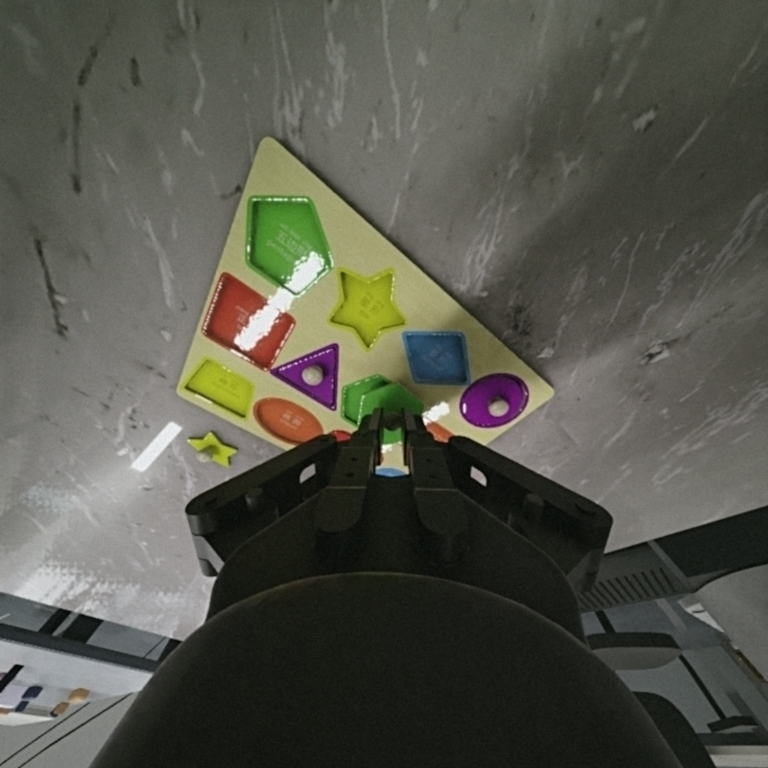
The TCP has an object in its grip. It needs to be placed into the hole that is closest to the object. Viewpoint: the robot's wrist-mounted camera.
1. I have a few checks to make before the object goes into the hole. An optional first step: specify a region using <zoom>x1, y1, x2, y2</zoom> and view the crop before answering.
<zoom>310, 300, 460, 450</zoom>
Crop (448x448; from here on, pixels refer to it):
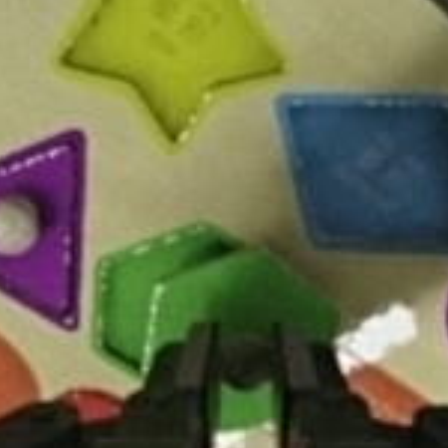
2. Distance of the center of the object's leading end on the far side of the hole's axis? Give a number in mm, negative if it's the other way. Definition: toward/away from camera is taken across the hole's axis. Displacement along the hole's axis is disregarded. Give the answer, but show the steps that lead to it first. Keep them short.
Leading end at (240, 341), hole at (192, 320)
Gap along the axis ≈ 8.8 mm
Pushed straight in, it lands at (241, 320)
Its miss has a component of 3.4 px towards the camera
Scale that way ≈ 3.18 px/mm
Offset = 3.4 / 3.18 = 1.1 mm
Final answer: -1.1
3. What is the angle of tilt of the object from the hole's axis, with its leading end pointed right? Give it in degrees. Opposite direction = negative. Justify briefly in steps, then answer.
Leading end at (240, 341)
10 mm back along its center line: (239, 359)
If it were straight, that would be at (239, 367)
The difference has a component of 0.7 px left
At about 4.31 px/mm, that's 0.7 / 4.31 = 0.2 mm
Its rear end leans asin(0.2 / 10) = 1° that way, so its leading end points right
Final answer: 1
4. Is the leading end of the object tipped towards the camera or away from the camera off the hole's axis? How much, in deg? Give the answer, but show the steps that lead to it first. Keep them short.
If it were straight, the object would be seen about 37° from end-on
It's seen about 24° from end-on
Its rear end leans 37 - 24 = 13° towards the camera, so its leading end points away from the camera
Final answer: Away, 13 deg
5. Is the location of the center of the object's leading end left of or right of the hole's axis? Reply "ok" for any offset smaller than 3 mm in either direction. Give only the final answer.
Right
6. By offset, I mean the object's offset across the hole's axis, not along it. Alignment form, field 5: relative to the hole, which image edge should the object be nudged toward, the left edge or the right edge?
Left edge
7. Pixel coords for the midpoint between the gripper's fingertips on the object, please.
(246, 373)
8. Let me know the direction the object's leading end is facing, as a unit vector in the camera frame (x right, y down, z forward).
[0.04, -0.29, 0.96]
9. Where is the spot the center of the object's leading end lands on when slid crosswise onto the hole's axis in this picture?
(190, 341)
